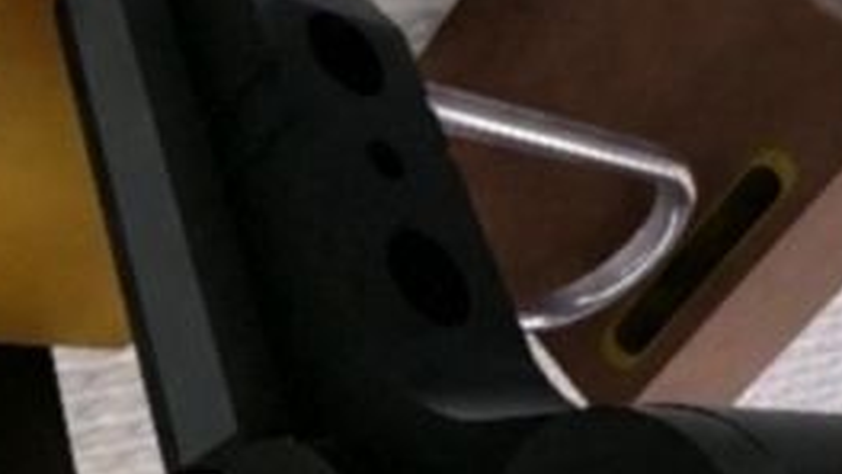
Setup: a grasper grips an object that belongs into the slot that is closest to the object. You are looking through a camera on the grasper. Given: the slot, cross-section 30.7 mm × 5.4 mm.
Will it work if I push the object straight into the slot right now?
No. Roll the object 3.5° anticlockwise, as seen from its rear end. Then guide it straight in.
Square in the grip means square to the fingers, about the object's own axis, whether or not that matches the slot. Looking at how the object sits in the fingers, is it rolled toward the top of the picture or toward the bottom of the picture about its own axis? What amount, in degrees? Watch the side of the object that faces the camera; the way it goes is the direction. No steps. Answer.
14.9° up
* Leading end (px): x=653, y=254
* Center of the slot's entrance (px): x=694, y=263
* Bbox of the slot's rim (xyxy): [614, 167, 781, 353]
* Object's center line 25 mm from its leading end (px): x=527, y=232
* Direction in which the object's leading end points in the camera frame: [0.76, 0.15, 0.63]
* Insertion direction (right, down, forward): [0.77, 0.16, 0.62]
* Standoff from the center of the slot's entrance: 9.1 mm
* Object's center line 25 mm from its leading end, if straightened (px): x=525, y=230
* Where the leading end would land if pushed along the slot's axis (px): x=695, y=262
